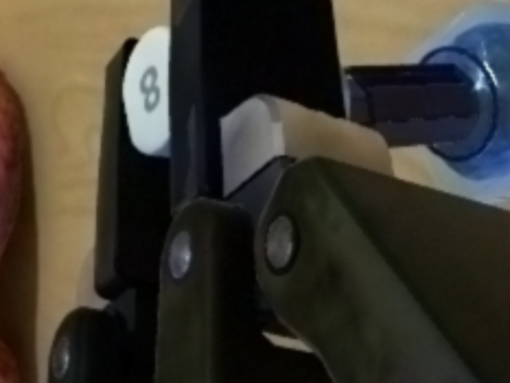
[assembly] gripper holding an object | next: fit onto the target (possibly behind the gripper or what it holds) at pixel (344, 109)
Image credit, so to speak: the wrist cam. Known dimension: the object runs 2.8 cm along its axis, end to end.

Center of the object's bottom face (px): (312, 106)
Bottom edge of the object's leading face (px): (310, 168)
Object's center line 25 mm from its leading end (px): (166, 90)
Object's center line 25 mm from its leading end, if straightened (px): (172, 114)
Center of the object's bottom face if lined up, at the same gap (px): (305, 111)
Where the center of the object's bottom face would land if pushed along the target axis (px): (350, 103)
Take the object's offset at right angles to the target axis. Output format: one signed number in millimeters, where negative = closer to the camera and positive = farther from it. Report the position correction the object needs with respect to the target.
1.6
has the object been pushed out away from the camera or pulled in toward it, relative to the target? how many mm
pulled in toward the camera, 1.6 mm
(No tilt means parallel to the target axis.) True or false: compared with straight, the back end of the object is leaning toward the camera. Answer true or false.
false
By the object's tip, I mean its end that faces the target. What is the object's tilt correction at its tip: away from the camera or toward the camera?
The tip needs 3° away from the camera.
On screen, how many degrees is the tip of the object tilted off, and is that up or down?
7°, down
